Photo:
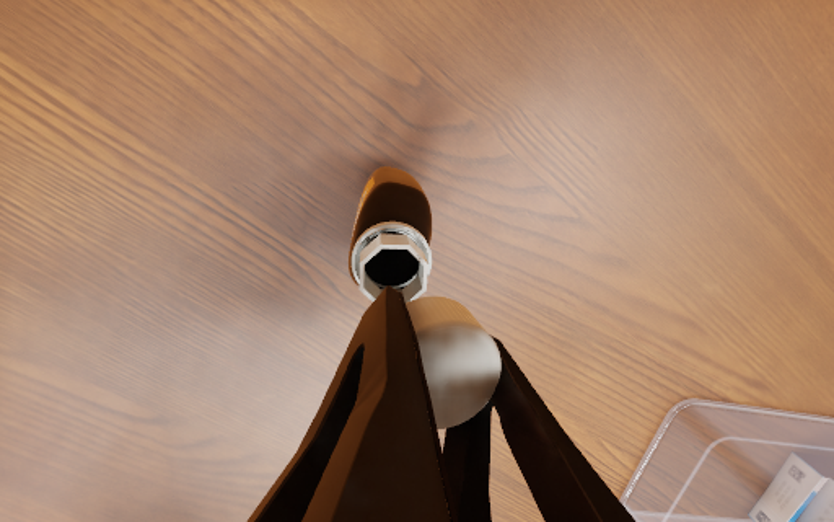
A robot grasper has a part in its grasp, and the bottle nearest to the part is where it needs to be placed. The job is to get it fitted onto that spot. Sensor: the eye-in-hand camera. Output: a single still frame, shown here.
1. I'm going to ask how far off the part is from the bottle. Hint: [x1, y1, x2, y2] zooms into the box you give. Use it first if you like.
[300, 230, 550, 480]
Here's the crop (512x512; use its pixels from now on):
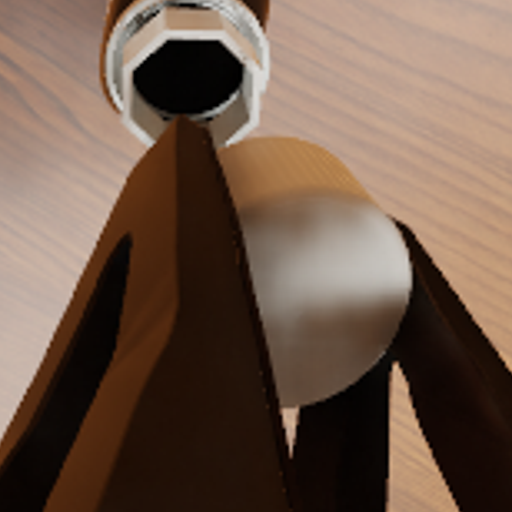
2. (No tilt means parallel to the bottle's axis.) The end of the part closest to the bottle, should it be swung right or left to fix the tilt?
It should be swung right.
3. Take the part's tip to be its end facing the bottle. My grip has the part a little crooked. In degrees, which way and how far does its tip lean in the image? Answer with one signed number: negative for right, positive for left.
8°
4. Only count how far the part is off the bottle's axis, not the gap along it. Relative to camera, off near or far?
Far
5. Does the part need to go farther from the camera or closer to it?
Closer to the camera, by 9.9 mm.
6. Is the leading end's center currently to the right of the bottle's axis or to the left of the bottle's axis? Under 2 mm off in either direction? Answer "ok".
Right
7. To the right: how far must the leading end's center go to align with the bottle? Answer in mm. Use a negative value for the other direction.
-6.4
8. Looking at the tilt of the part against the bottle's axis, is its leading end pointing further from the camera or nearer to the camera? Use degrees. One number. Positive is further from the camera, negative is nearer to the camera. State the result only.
3
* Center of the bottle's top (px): [191, 96]
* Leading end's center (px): [262, 240]
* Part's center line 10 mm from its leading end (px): [284, 280]
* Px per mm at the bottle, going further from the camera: 5.7
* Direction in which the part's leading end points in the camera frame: [-0.24, -0.26, 0.93]
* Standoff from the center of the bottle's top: 29.2 mm
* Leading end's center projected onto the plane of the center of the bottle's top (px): [239, 143]
